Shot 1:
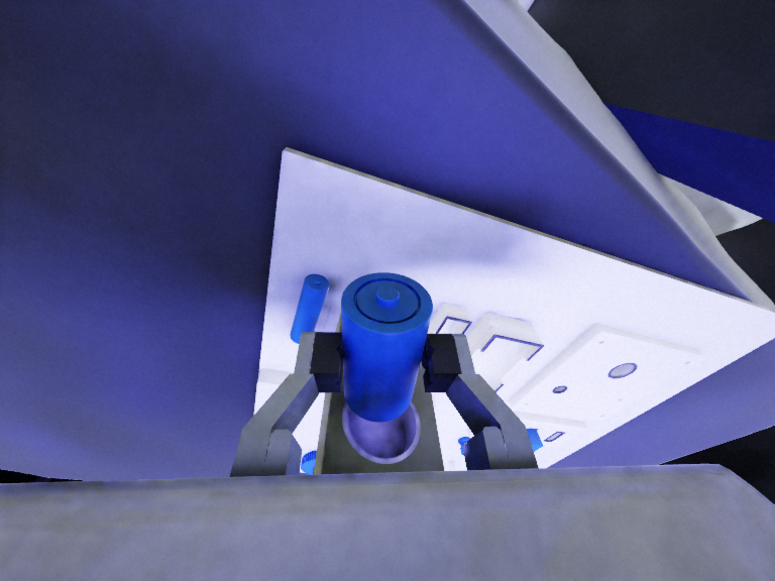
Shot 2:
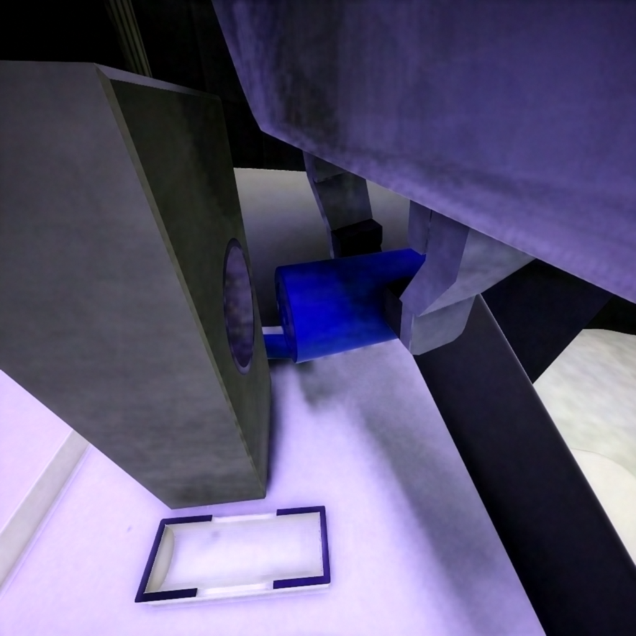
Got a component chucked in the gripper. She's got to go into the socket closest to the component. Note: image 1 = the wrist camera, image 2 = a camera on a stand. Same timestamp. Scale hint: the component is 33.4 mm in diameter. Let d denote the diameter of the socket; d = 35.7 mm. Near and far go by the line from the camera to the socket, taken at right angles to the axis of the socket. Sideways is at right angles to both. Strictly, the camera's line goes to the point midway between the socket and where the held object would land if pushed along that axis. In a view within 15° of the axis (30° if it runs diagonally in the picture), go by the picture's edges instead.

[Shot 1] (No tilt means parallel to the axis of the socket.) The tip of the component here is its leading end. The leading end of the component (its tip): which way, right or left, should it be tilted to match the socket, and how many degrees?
Left, 11°
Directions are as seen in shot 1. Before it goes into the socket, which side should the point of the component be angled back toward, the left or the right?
It should be angled back toward the left.
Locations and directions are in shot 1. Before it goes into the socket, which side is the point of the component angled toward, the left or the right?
It's angled toward the right.
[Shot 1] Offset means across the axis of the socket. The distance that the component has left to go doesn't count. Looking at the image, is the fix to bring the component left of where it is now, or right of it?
The fix is to bring it right.
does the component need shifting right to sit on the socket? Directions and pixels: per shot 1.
yes
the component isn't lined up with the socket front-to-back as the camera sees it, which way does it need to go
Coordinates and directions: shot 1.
forward, toward the camera
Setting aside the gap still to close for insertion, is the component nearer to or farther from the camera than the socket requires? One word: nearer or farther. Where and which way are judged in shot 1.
farther
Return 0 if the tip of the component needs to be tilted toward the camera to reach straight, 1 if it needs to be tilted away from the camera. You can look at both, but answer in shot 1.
0
